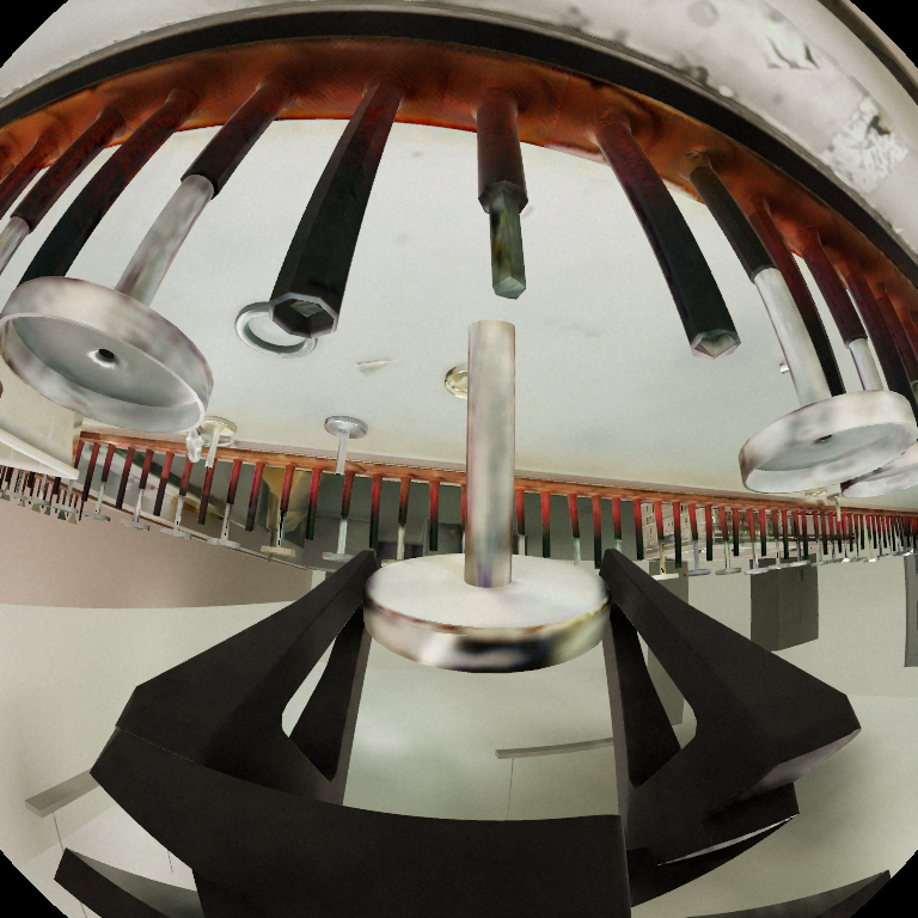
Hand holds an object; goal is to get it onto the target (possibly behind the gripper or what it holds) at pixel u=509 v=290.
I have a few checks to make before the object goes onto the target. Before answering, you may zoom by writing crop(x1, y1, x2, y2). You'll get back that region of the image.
crop(390, 230, 630, 470)
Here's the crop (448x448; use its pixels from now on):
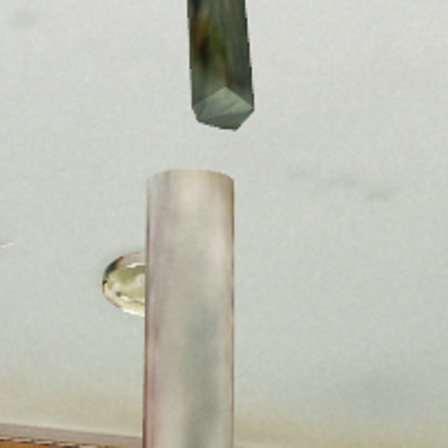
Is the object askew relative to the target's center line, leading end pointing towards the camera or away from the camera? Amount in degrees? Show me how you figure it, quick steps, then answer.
If it were straight, the object would be seen about 53° from end-on
It's seen about 72° from end-on
Its back end leans 72 - 53 = 19° away from the camera, so its leading end points towards the camera
Answer: Towards, 19°
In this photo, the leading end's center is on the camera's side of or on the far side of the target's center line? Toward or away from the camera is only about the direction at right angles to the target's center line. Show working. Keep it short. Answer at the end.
Leading end at (190, 182), target at (223, 113)
Gap along the axis ≈ 7.5 mm
Pushed straight on, it lands at (190, 142)
Its miss has a component of 29.1 px away from the camera
Scale that way ≈ 4.5 px/mm
Offset = 29.1 / 4.5 = 6.5 mm
Answer: Far side
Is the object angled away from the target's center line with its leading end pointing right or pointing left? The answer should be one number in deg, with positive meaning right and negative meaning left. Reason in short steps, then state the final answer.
Leading end at (190, 182)
30 mm back along its center line: (188, 394)
If it were straight, that would be at (185, 378)
The difference has a component of 2.0 px right
At about 7.68 px/mm, that's 2.0 / 7.68 = 0.3 mm
Its back end leans asin(0.3 / 30) = 1° that way, so its leading end points left
Answer: -1
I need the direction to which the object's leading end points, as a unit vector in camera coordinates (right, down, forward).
[0.02, -1.00, -0.01]
